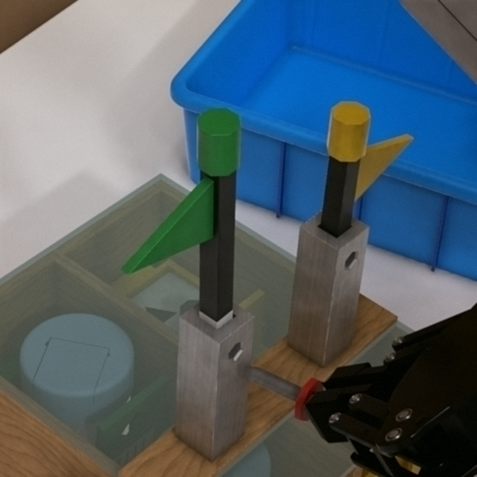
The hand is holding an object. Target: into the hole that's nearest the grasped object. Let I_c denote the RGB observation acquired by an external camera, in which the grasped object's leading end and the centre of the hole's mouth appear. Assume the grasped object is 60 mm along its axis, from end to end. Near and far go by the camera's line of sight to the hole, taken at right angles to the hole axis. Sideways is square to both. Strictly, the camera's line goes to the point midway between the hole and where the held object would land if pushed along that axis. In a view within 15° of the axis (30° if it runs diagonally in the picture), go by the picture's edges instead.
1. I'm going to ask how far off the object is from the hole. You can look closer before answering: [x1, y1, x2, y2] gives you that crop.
[200, 320, 300, 420]
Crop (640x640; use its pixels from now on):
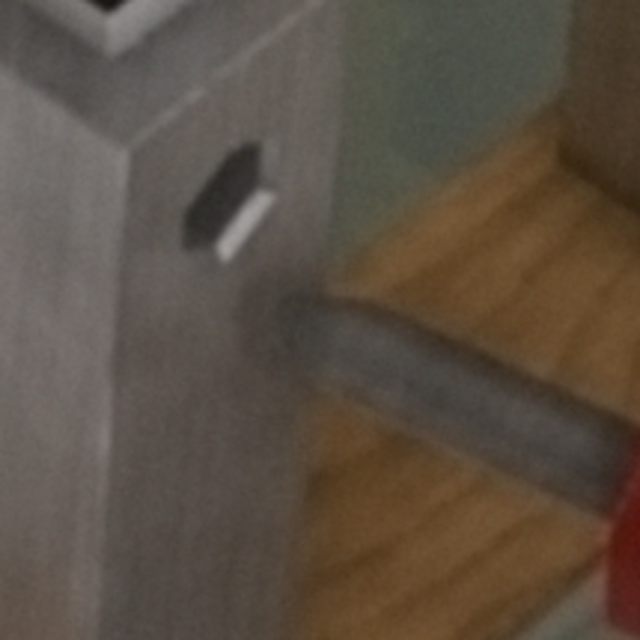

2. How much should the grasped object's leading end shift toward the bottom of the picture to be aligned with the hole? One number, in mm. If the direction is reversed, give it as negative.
-3.6

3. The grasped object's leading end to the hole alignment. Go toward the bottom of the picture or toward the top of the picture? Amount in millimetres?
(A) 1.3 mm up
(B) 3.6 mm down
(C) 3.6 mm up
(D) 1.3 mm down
C

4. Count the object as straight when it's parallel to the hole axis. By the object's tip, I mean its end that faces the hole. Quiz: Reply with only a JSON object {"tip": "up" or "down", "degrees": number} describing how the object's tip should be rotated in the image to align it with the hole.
{"tip": "up", "degrees": 9}

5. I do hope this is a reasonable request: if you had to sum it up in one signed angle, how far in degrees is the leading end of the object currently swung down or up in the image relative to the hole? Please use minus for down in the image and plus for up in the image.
-9°

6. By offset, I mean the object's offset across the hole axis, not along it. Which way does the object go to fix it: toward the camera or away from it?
Toward the camera, 4.8 mm.

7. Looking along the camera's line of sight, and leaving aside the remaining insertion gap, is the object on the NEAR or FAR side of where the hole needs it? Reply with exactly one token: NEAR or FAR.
FAR
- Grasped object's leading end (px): (283, 315)
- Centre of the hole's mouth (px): (228, 203)
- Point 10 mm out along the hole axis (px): (358, 291)
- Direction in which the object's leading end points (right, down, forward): [-0.83, -0.35, 0.43]
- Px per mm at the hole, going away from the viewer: 7.3
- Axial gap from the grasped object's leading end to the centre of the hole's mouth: 4.7 mm
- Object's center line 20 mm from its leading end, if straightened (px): (545, 494)
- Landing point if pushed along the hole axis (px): (223, 274)
